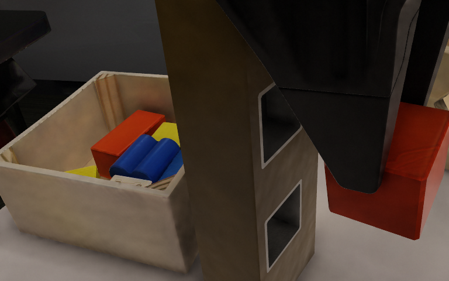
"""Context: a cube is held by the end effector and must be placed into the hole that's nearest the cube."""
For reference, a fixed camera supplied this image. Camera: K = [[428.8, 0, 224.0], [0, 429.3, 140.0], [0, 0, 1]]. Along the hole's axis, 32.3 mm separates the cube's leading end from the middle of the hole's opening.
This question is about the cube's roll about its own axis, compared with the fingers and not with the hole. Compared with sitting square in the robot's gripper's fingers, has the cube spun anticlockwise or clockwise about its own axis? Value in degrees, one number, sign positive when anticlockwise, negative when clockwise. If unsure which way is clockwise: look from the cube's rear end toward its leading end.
17

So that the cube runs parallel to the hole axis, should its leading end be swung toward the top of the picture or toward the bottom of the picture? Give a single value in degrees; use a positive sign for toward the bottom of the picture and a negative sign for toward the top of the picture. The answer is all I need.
-2

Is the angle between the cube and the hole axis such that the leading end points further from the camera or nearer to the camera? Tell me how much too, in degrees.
further, 1°

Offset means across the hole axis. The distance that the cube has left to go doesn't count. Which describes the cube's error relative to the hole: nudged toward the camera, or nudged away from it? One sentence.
It's nudged toward the camera.

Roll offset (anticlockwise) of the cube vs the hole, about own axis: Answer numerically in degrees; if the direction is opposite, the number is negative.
12

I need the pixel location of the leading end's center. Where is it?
[343, 152]

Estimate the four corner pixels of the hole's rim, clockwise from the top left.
[260, 96], [301, 63], [300, 127], [264, 164]

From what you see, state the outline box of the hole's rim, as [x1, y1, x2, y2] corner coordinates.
[260, 63, 301, 164]

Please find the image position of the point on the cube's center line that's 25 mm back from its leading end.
[422, 173]

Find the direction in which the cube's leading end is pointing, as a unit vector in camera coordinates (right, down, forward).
[-0.81, -0.23, 0.54]

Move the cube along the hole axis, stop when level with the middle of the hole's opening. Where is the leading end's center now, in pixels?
[260, 128]

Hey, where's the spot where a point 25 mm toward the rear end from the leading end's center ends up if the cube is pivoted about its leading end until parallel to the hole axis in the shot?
[422, 175]
